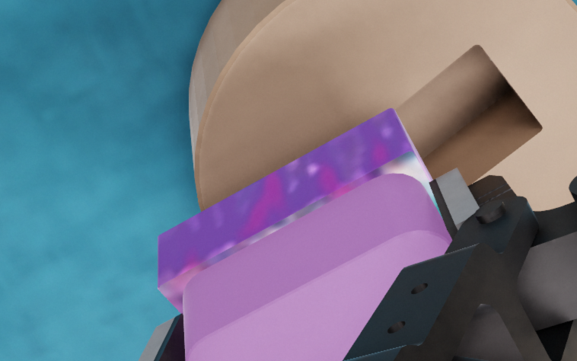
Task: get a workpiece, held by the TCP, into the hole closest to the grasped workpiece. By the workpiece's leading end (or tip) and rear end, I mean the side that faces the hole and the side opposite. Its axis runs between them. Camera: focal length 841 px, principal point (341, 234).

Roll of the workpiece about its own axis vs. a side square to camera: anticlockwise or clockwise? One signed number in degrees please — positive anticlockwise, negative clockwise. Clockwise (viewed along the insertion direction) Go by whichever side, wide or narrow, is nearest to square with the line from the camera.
17

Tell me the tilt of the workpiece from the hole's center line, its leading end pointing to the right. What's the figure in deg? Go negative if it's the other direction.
1

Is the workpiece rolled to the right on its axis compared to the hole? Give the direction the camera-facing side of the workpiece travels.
yes

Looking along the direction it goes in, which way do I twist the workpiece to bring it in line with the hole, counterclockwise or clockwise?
Twist it 12° counterclockwise.

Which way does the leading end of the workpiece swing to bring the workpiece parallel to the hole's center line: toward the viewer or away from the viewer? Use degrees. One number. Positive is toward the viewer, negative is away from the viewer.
0
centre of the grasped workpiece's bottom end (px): (304, 220)
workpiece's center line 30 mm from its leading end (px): (325, 302)
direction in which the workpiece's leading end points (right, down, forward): [-0.18, -0.59, 0.79]

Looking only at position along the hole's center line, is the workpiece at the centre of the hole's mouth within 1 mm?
no
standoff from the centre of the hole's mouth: 16 mm
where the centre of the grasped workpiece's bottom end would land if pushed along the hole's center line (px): (295, 184)
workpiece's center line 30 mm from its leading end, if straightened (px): (326, 301)
